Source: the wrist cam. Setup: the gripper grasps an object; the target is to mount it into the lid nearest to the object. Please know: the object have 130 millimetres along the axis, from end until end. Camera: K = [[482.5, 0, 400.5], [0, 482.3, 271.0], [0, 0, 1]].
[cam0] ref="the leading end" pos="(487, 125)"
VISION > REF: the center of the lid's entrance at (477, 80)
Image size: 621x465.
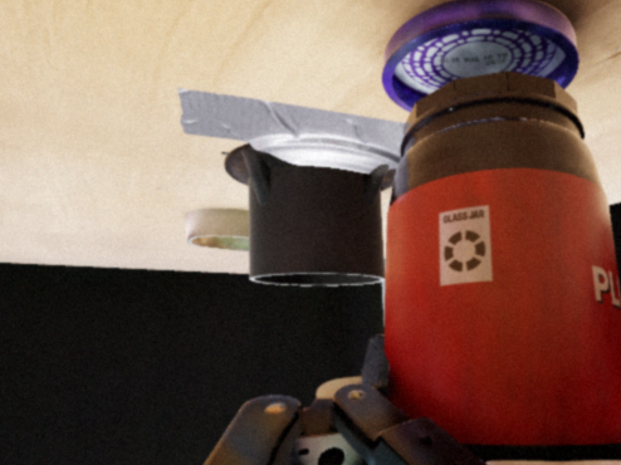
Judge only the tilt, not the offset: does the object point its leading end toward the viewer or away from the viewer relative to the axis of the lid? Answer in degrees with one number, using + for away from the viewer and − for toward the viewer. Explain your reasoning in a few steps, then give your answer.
If it were straight, the object would be seen about 67° from end-on
It's seen about 58° from end-on
Its back end leans 67 - 58 = 9° toward the viewer, so its leading end points away from the viewer
Answer: 9
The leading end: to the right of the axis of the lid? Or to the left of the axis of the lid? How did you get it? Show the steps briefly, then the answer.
Leading end at (487, 125), lid at (477, 80)
Gap along the axis ≈ 14.4 mm
Pushed straight in, it lands at (486, 86)
Its miss has a component of 9.0 px to the right
Scale that way ≈ 2.88 px/mm
Offset = 9.0 / 2.88 = 3.1 mm
Answer: right
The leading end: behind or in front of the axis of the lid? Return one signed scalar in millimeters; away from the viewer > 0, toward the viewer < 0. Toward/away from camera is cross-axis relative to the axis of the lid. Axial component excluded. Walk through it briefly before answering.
Leading end at (487, 125), lid at (477, 80)
Gap along the axis ≈ 14.4 mm
Pushed straight in, it lands at (486, 86)
Its miss has a component of 7.2 px away from the viewer
Scale that way ≈ 1.38 px/mm
Offset = 7.2 / 1.38 = 5.2 mm
Answer: 5.2
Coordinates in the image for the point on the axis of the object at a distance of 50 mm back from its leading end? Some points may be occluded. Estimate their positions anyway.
(495, 260)
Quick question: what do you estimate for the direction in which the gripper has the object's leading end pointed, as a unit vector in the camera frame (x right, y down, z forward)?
[0.00, -0.96, 0.27]
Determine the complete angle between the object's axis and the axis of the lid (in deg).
9°
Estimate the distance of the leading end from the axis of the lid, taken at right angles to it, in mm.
6.1 mm
